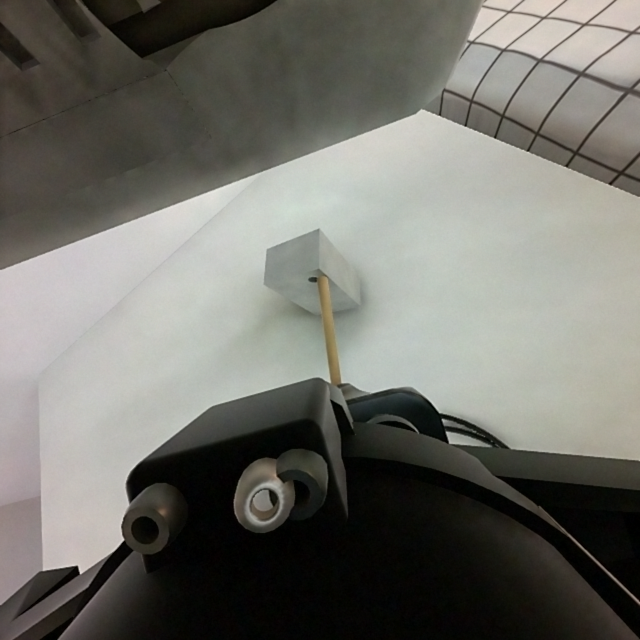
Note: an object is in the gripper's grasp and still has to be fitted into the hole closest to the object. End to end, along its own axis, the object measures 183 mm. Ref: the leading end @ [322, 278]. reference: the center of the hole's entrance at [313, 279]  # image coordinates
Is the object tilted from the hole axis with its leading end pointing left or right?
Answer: Left
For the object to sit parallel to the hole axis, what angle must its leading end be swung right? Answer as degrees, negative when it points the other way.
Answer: +7
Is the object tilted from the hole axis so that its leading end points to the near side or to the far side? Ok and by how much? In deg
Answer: 1° to the far side
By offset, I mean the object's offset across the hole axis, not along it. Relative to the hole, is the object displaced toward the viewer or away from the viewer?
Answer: Toward the viewer
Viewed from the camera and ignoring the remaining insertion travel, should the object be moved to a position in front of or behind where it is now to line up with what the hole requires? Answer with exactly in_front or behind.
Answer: behind
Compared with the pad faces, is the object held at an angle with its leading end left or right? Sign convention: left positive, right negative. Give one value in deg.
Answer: -7
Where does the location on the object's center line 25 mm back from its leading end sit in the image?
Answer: [327, 315]
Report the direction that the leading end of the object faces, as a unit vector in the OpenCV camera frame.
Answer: [-0.12, -0.93, 0.34]
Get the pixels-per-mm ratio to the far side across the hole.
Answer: 0.7
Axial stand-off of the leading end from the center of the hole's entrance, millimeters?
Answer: 2.0 mm
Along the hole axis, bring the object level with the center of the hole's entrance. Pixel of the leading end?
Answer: [322, 276]
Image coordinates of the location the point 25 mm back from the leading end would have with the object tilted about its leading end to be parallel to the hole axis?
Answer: [322, 316]
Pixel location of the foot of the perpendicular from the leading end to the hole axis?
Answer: [313, 282]
